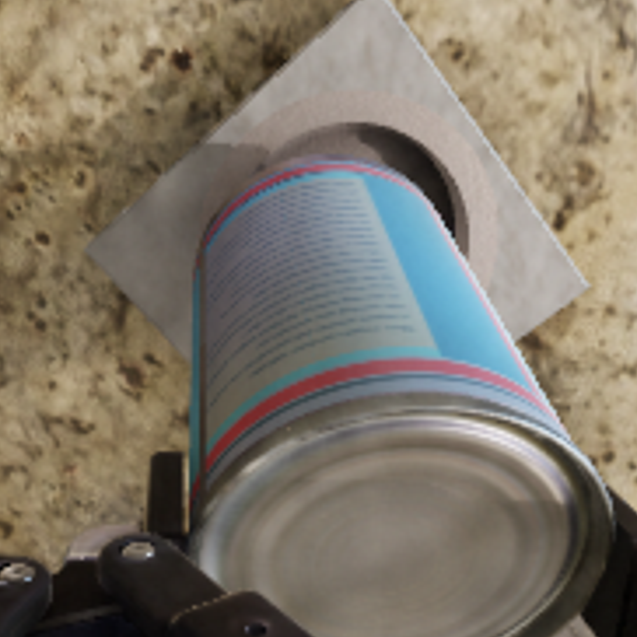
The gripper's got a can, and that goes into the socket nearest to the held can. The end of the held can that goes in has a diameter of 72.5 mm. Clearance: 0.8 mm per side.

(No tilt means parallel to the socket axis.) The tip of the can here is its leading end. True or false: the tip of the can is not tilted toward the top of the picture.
False
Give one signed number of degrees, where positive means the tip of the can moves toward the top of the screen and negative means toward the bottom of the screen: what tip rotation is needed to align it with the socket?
-15
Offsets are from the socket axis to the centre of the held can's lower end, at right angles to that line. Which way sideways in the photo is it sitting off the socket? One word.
left
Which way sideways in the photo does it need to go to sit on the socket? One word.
right
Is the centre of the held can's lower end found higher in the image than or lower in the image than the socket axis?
lower
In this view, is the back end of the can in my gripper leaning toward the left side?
No
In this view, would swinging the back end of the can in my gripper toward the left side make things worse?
No
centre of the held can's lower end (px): (319, 276)
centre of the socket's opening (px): (346, 250)
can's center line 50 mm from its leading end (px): (343, 373)
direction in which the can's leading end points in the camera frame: [-0.03, -0.60, 0.80]
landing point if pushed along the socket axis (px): (314, 263)
